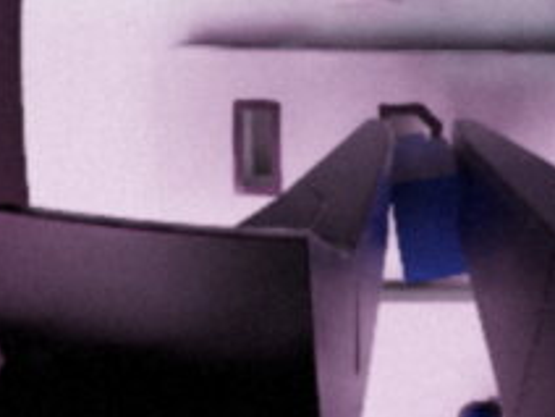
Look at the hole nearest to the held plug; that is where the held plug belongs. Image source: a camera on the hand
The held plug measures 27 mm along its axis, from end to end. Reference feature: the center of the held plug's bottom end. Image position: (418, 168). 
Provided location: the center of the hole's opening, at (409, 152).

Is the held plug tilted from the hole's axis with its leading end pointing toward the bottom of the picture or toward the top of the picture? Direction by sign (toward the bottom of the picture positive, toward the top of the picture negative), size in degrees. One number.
-11

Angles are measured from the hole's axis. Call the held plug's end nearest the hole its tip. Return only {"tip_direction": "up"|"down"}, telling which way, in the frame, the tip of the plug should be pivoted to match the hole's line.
{"tip_direction": "down"}

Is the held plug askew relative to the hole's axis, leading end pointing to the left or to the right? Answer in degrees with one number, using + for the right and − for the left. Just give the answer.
-2

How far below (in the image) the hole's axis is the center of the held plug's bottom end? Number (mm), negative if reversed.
0

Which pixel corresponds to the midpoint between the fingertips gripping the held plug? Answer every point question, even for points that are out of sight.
(411, 146)

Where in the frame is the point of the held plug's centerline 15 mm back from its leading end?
(424, 201)

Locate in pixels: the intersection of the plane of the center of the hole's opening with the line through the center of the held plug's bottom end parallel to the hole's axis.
(415, 152)

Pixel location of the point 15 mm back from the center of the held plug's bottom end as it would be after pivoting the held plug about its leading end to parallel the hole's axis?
(422, 187)
